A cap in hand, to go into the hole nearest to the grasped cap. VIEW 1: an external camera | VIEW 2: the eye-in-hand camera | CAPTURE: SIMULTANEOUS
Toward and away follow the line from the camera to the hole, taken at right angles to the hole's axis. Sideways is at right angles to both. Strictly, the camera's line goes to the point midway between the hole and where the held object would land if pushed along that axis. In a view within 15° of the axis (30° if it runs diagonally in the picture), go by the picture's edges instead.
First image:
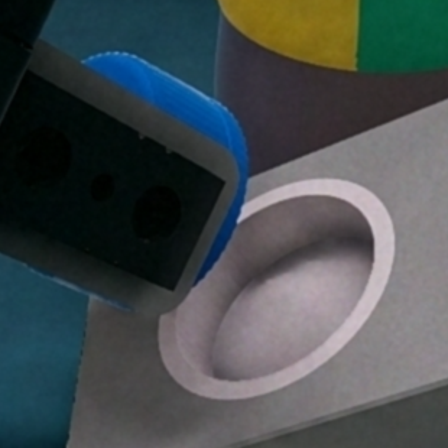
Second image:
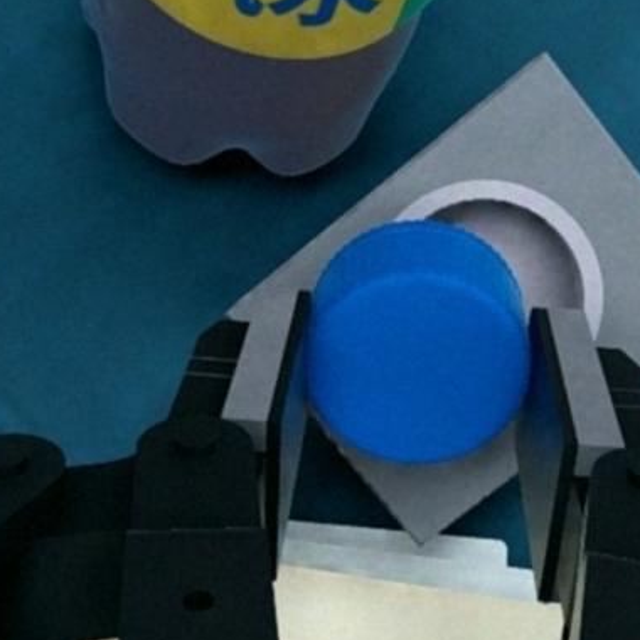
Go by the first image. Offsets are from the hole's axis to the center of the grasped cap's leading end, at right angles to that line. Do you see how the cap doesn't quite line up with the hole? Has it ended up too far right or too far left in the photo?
It's ended up too far left.
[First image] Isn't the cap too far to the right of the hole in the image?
No
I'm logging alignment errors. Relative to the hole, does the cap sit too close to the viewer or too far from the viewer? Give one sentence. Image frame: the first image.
It sits too far from the viewer.
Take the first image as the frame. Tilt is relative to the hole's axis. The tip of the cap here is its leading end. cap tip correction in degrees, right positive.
-17.9
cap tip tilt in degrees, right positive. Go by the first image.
17.9
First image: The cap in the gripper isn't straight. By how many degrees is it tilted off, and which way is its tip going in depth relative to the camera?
6.5°, tip away from the camera
